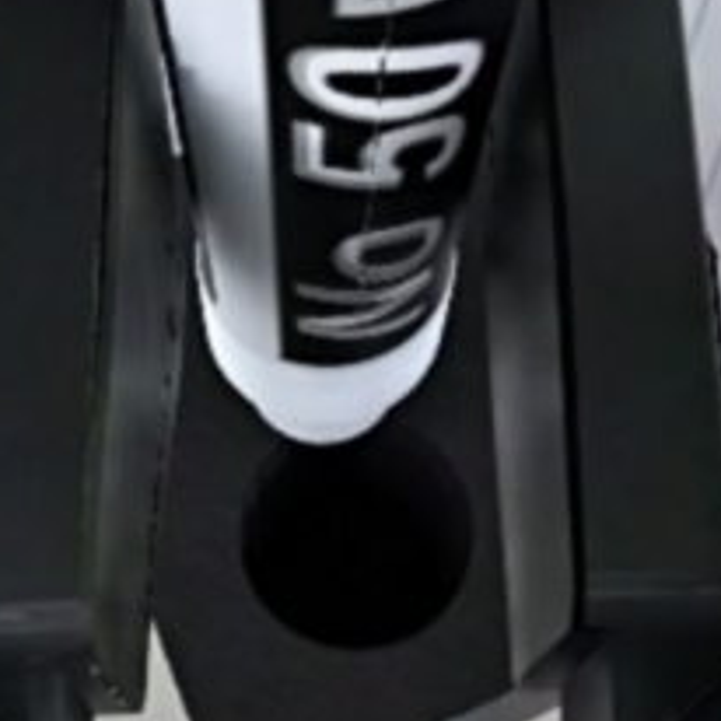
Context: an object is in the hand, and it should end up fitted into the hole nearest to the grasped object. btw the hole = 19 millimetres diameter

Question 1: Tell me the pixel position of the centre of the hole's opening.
(356, 528)
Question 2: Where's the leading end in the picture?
(322, 368)
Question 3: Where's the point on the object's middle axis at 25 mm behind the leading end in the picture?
(327, 241)
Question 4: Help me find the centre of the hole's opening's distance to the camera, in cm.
13.0 cm
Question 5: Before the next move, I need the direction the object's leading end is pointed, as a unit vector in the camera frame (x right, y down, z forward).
[-0.06, 0.44, 0.90]
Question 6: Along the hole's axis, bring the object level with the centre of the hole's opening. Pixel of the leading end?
(321, 405)
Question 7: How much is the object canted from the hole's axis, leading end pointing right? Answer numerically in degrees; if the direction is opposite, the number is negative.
0
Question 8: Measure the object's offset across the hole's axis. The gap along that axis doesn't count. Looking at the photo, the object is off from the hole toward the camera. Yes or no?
No
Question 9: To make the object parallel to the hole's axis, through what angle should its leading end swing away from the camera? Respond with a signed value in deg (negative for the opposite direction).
-1
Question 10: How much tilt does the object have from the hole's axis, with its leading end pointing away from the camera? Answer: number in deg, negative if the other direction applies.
1
